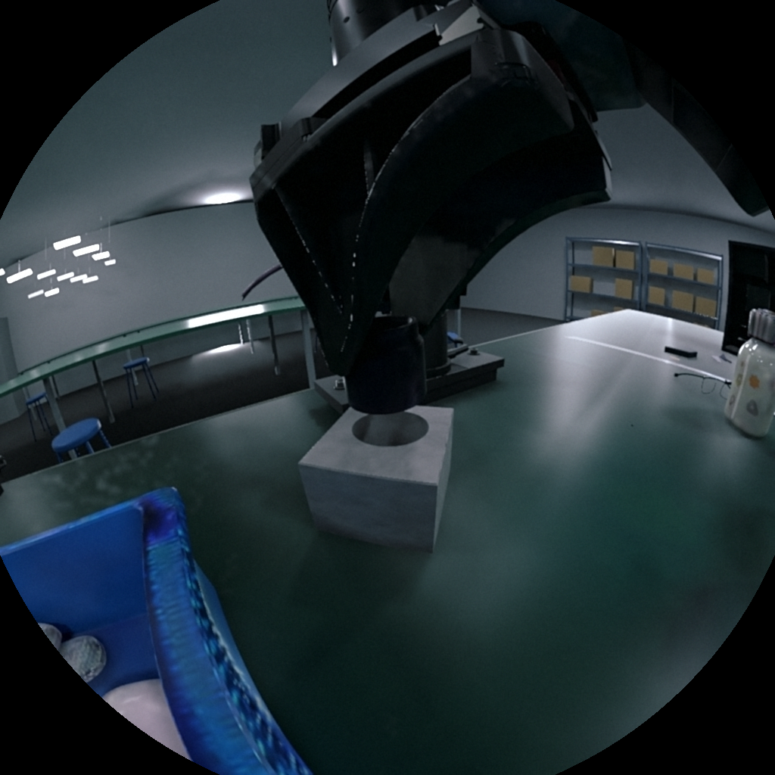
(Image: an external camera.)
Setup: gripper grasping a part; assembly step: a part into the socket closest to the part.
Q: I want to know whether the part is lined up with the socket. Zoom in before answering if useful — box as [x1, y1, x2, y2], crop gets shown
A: [290, 260, 510, 480]
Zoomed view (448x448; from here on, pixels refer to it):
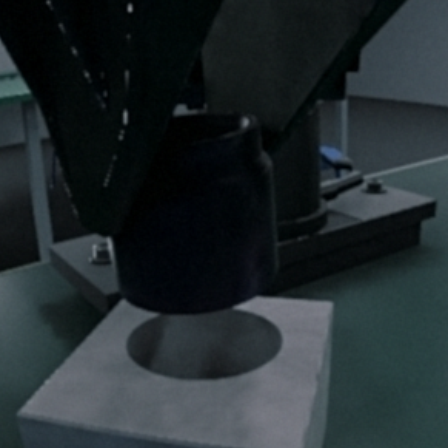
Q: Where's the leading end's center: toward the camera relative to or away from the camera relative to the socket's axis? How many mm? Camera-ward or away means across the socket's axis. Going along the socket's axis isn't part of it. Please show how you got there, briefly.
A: Leading end at (197, 277), socket at (204, 339)
Gap along the axis ≈ 19.6 mm
Pushed straight in, it lands at (201, 349)
Its miss has a component of 10.0 px toward the camera
Scale that way ≈ 1.92 px/mm
Offset = 10.0 / 1.92 = 5.2 mm
So: Toward, 5.2 mm
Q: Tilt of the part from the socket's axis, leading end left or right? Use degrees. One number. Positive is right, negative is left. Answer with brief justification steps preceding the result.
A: Leading end at (197, 277)
30 mm back along its center line: (180, 155)
If it were straight, that would be at (190, 152)
The difference has a component of 10.0 px left
At about 4.55 px/mm, that's 10.0 / 4.55 = 2.2 mm
Its rear end leans asin(2.2 / 30) = 4° that way, so its leading end points right
So: 4
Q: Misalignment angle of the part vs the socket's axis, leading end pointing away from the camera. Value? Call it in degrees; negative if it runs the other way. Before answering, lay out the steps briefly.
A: Leading end at (197, 277)
30 mm back along its center line: (180, 155)
If it were straight, that would be at (190, 152)
The difference has a component of 1.7 px toward the camera
At about 0.85 px/mm, that's 1.7 / 0.85 = 2.0 mm
Its rear end leans asin(2.0 / 30) = 4° that way, so its leading end points away from the camera
So: 4
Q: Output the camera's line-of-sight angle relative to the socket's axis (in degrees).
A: 61 degrees
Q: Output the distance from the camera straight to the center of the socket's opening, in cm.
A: 15.4 cm
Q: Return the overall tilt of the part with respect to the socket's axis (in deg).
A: 6 degrees
